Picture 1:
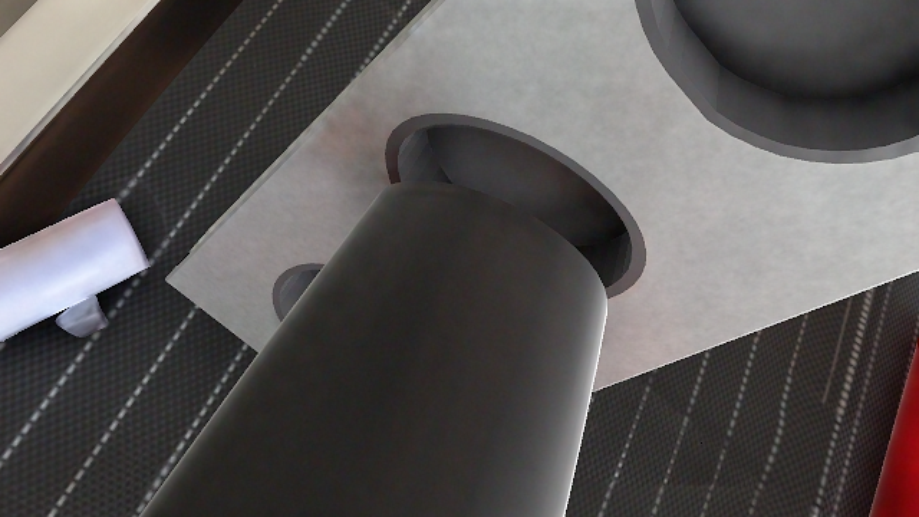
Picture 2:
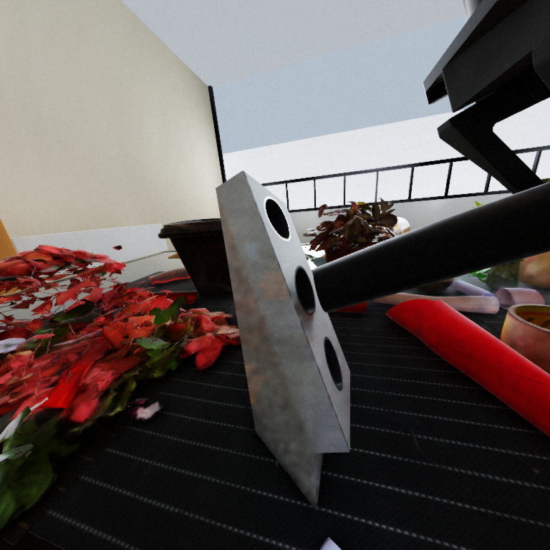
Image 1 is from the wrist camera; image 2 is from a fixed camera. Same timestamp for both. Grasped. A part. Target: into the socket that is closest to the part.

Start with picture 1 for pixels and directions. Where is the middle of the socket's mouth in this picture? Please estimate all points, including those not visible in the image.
(511, 214)
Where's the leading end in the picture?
(489, 264)
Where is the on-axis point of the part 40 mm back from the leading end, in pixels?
(403, 455)
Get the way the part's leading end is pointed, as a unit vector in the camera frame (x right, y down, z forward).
[0.32, -0.63, 0.71]
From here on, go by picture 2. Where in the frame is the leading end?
(320, 289)
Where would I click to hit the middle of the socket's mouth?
(305, 289)
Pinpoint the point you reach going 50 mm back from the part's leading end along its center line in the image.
(398, 264)
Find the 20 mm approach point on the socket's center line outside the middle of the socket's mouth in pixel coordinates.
(332, 279)
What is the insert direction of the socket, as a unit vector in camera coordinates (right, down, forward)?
[-0.87, 0.34, 0.36]
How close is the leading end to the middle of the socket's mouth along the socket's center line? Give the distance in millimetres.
9.5 mm
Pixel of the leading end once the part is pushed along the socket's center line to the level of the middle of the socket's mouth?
(307, 293)
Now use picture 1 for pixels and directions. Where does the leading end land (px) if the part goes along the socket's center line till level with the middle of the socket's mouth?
(503, 230)
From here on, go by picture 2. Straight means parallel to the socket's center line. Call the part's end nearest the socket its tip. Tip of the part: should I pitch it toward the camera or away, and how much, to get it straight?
Toward, 1.5°
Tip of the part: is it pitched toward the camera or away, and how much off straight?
Away, 1.5°
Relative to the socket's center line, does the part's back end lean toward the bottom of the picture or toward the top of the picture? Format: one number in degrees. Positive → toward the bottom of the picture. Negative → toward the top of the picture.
0.4
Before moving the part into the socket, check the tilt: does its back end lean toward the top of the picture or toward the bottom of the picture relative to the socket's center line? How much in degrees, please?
Down, 0.4 degrees
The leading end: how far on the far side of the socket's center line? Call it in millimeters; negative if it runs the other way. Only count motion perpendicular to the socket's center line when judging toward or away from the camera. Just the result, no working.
2.1
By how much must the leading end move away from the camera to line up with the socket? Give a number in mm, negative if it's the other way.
-2.1
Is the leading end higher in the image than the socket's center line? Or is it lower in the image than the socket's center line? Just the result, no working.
Lower
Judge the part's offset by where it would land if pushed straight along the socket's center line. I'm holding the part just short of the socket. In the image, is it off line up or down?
down
